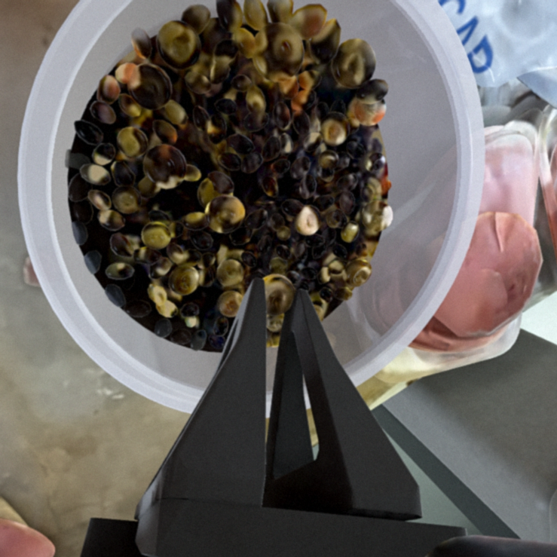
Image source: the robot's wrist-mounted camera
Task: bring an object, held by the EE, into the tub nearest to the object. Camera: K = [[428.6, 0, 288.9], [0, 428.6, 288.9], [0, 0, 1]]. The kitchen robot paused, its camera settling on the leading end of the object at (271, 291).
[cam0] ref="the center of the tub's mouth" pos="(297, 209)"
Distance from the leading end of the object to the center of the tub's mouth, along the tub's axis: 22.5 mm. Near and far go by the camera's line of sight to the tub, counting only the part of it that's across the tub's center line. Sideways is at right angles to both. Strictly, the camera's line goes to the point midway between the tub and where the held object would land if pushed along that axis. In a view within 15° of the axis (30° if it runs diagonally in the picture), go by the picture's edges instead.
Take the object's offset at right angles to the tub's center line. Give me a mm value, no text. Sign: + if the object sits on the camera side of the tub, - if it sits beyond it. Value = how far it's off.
1
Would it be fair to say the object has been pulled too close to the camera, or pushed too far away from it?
pulled
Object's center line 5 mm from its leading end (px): (276, 296)
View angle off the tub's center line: 24 degrees
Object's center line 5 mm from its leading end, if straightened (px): (276, 296)
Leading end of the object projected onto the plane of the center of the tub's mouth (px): (253, 274)
